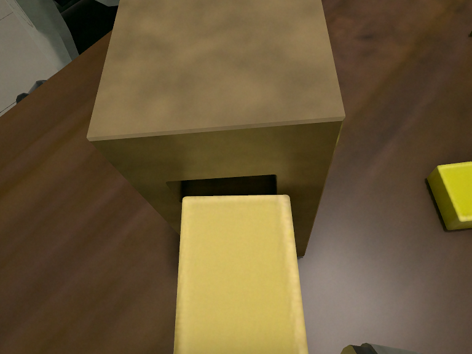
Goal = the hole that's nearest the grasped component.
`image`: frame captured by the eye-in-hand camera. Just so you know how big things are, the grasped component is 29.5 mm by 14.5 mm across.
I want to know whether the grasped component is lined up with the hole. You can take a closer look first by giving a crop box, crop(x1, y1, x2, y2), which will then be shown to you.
crop(70, 74, 350, 354)
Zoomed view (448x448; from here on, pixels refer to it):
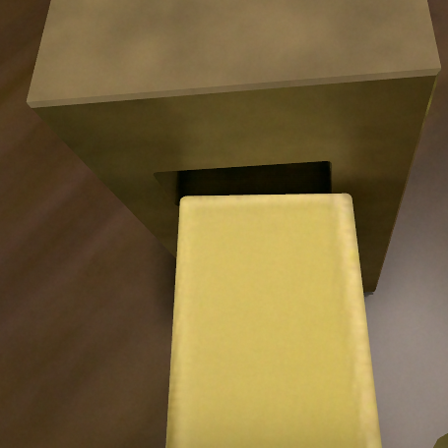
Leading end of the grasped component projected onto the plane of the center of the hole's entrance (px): x=265, y=194
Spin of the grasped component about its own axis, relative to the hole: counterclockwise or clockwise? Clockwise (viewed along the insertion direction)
Clockwise
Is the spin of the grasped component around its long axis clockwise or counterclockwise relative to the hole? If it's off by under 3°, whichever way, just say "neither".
Clockwise
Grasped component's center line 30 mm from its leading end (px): x=271, y=387
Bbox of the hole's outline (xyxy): [151, 160, 332, 206]
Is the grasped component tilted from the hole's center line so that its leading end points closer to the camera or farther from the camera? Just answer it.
Farther
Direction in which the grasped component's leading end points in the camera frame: [-0.03, -0.88, 0.48]
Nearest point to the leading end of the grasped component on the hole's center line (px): x=246, y=201
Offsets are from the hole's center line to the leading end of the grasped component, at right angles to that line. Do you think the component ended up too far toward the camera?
No
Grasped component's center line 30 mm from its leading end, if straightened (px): x=267, y=387
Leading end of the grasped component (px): x=265, y=209
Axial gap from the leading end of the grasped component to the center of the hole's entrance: 0.3 cm
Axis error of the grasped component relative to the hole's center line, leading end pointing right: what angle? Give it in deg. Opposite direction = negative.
-1
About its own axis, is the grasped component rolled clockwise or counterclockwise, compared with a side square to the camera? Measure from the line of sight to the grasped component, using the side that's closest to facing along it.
Clockwise
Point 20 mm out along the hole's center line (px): x=246, y=298
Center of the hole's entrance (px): x=246, y=185
